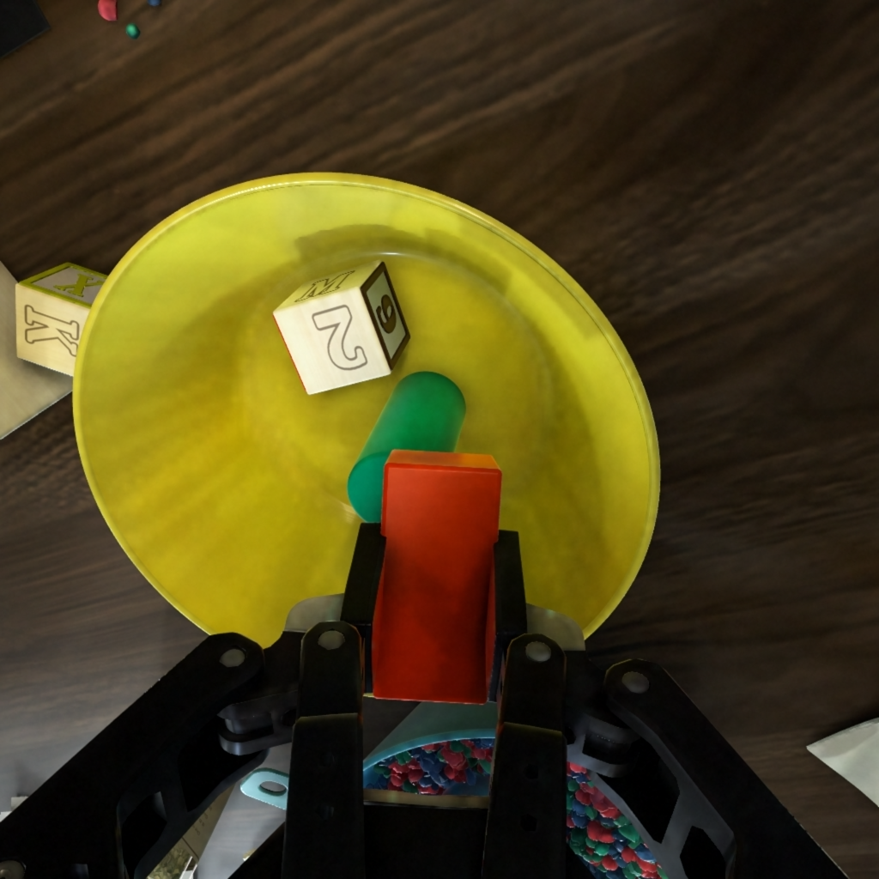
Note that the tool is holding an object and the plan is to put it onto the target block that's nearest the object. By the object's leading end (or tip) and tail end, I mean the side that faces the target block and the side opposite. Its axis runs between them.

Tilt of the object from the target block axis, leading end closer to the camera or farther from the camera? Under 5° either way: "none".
Farther
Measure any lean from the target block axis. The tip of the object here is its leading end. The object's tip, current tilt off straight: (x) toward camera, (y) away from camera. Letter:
y
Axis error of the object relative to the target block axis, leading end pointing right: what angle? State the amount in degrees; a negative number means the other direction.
-2
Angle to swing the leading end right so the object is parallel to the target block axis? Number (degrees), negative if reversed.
2
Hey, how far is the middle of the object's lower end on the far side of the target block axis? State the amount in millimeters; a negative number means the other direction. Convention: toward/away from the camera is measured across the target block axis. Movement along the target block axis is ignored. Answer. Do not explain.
5
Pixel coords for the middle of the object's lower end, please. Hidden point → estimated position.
(436, 555)
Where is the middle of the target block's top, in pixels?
(392, 495)
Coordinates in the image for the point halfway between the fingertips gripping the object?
(436, 556)
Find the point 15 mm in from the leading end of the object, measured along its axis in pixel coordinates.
(435, 569)
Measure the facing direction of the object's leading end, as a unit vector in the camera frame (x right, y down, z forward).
[0.00, -0.10, 0.99]
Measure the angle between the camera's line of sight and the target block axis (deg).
35
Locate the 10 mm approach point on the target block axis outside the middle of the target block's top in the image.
(384, 513)
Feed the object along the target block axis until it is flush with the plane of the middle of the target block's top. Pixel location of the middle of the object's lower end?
(443, 529)
